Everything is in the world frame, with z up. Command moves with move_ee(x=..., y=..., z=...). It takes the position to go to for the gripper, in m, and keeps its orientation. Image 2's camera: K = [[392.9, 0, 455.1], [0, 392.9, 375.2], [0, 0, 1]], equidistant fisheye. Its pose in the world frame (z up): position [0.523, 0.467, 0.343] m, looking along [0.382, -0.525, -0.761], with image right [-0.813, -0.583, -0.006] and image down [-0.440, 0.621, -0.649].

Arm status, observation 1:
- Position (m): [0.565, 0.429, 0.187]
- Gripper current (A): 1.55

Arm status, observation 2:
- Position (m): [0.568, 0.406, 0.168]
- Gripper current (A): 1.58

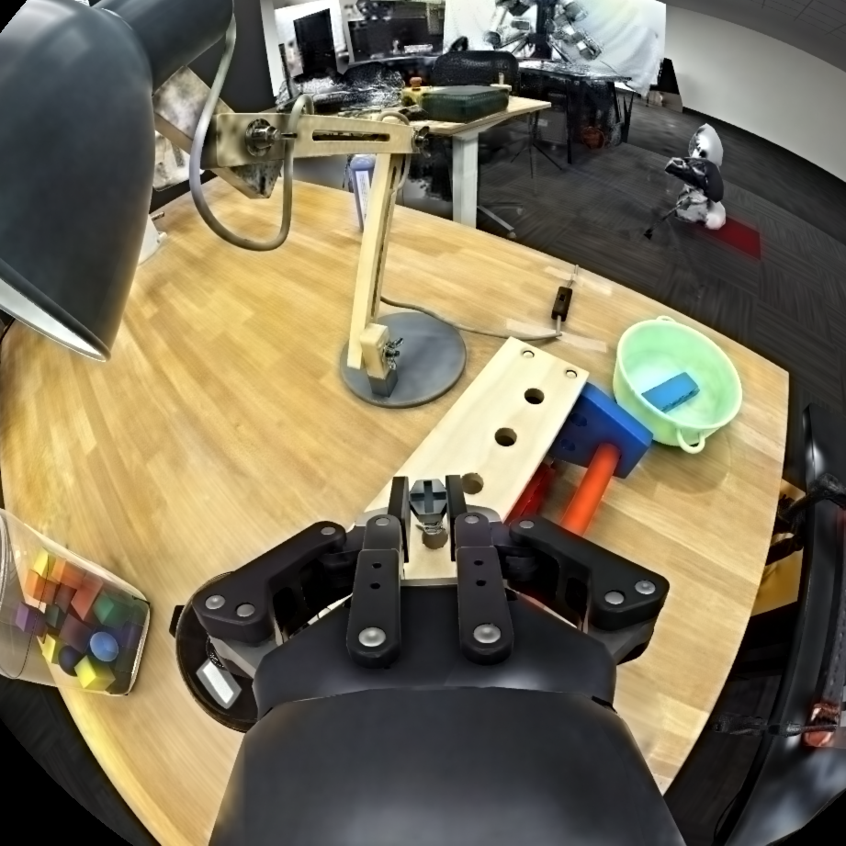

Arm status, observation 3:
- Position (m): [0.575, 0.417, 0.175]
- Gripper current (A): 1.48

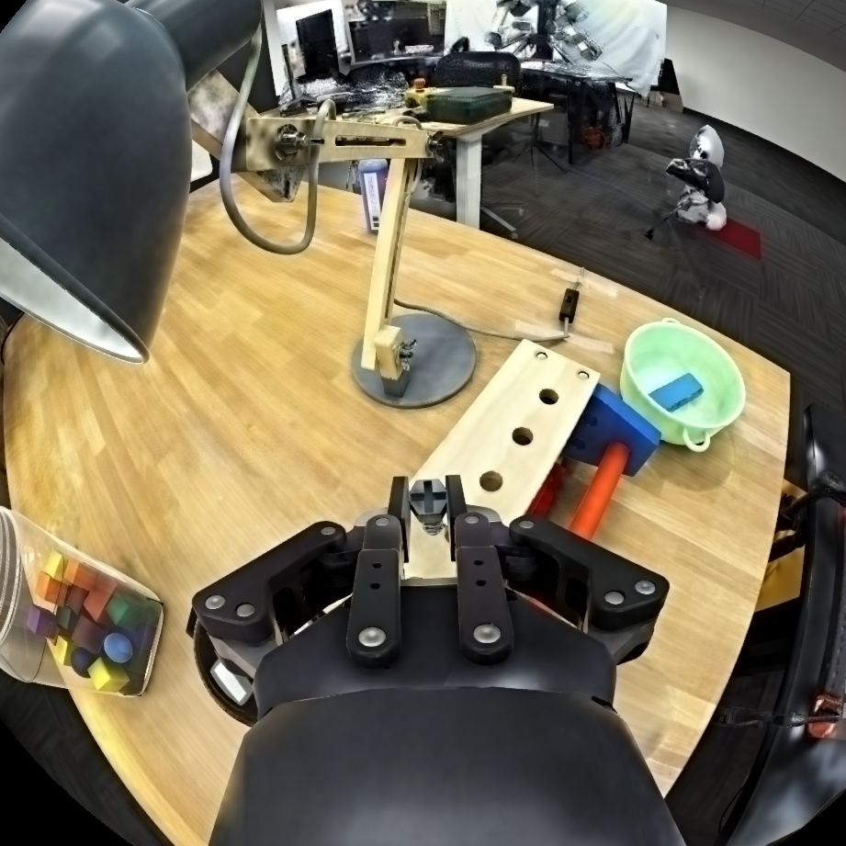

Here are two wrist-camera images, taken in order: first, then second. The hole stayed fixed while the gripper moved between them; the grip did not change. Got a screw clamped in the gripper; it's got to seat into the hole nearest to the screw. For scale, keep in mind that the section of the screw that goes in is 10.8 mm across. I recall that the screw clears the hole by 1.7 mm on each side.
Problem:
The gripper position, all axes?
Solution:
[0.575, 0.417, 0.175]
